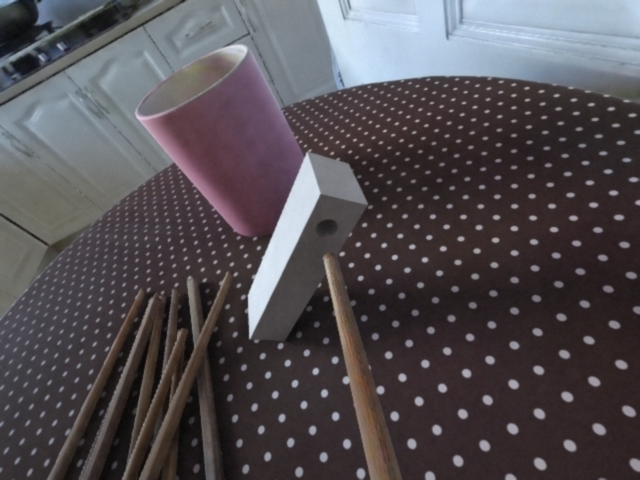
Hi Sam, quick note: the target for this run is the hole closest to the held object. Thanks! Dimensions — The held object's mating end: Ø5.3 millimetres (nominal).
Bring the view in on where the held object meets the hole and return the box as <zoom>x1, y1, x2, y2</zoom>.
<zoom>250, 190, 380, 320</zoom>
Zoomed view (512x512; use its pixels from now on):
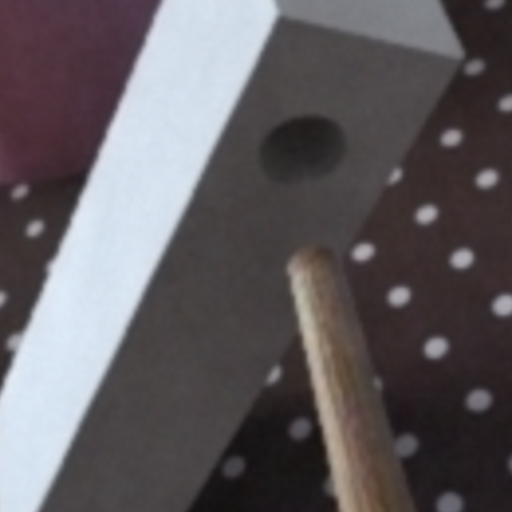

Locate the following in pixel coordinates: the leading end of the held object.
(313, 260)

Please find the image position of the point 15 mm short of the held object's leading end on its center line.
(347, 390)

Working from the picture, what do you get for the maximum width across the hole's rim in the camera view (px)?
91

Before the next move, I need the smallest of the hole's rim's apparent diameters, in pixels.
65

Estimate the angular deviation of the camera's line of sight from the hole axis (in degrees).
44

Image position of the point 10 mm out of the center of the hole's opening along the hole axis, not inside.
(323, 219)

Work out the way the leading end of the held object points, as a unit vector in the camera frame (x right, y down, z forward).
[-0.17, -0.69, 0.71]

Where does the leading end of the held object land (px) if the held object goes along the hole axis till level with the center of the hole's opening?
(280, 144)
